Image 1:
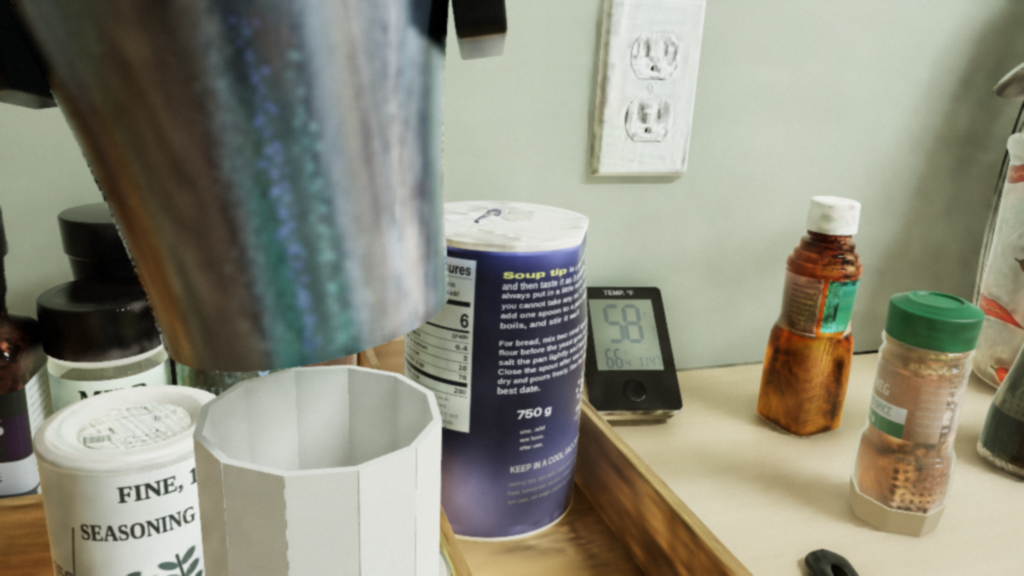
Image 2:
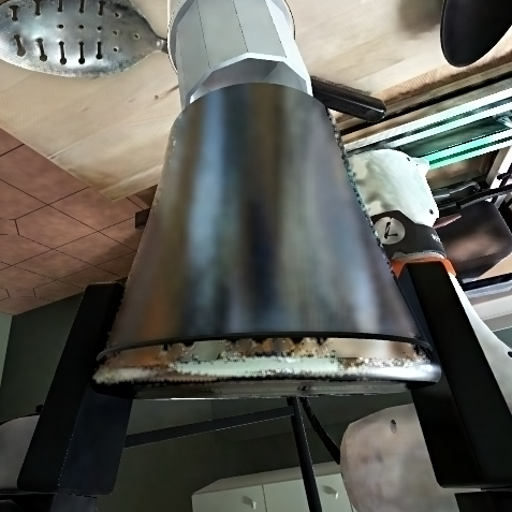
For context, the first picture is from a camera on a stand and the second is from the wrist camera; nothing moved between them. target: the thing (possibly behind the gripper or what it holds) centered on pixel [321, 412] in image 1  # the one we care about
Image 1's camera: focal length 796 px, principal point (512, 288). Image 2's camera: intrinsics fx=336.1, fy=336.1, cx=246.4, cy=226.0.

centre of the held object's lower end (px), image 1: (311, 311)
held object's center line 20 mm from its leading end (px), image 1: (287, 197)
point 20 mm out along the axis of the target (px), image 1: (318, 304)
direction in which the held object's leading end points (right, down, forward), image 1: [0.11, 0.94, 0.33]
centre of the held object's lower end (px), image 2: (253, 152)
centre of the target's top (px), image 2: (249, 115)
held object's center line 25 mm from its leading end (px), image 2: (257, 230)
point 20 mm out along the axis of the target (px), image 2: (261, 163)
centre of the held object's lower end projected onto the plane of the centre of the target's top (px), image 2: (243, 109)
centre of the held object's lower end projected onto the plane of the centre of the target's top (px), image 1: (314, 405)

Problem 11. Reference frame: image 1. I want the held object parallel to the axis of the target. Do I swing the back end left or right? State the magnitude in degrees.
right, 9 degrees

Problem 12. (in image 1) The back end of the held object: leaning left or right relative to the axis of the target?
left

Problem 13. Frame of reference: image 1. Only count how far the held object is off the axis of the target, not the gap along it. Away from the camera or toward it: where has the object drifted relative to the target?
Away from it

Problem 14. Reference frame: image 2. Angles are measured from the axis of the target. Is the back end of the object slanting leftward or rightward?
It slants leftward.

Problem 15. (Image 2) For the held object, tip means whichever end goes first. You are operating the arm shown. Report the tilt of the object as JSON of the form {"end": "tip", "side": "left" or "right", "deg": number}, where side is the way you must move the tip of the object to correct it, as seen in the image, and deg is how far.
{"end": "tip", "side": "left", "deg": 9}
